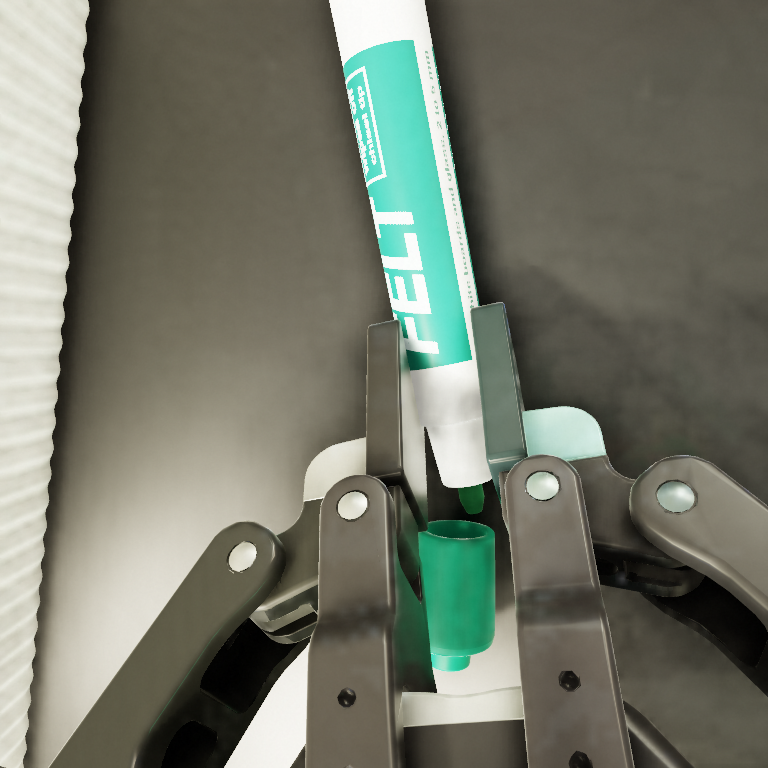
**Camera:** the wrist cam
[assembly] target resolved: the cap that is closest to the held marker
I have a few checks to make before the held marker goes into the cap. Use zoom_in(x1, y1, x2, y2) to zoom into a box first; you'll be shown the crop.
zoom_in(330, 290, 610, 570)
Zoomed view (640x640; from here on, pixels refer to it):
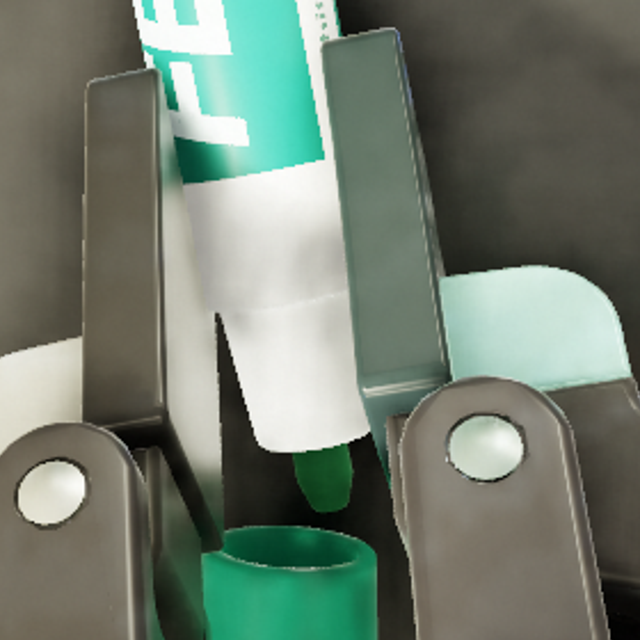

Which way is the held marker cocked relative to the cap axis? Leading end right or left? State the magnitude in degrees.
right, 14 deg

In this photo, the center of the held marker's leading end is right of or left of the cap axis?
right

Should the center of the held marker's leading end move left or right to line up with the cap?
left

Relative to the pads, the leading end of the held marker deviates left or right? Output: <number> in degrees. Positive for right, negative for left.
0

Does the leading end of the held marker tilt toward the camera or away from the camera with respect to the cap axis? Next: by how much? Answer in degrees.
away, 3 deg

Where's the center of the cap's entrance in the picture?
(290,547)

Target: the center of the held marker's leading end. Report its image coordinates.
(331,508)

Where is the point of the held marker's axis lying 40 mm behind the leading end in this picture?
(249,84)

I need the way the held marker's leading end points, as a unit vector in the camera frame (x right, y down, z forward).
[0.20, 0.98, 0.09]

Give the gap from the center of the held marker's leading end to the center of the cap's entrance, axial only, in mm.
3 mm

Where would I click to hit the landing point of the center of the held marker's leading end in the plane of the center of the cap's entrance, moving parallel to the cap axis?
(329,544)
